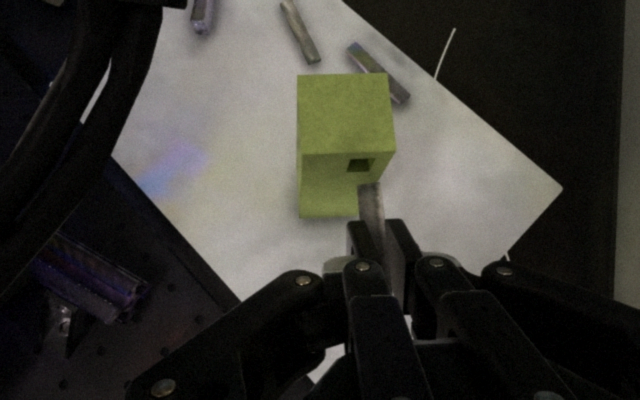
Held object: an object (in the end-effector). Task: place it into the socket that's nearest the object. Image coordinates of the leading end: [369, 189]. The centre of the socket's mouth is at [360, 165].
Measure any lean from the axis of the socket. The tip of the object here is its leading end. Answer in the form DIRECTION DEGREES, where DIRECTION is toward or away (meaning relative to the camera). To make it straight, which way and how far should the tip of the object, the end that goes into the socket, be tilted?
toward 5
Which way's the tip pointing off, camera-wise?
Away from the camera.
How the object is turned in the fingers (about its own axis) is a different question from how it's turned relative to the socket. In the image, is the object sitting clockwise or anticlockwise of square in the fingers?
anticlockwise
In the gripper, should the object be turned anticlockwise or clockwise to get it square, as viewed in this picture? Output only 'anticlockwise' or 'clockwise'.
clockwise
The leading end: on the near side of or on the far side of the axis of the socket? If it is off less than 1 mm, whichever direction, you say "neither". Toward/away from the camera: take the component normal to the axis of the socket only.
far side
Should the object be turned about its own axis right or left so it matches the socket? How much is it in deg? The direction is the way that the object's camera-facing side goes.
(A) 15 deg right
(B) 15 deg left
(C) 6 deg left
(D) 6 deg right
A
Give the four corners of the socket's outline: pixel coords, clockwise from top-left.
[350, 158], [376, 157], [369, 171], [345, 172]
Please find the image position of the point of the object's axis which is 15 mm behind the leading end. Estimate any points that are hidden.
[373, 222]
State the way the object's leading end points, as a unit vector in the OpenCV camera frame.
[-0.05, -0.93, 0.35]
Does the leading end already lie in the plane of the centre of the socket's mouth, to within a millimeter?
no
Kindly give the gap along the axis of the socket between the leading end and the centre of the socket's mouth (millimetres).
10.0
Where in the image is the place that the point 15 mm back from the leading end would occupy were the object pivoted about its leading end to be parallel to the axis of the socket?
[373, 223]
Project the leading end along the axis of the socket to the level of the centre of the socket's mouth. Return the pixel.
[367, 167]
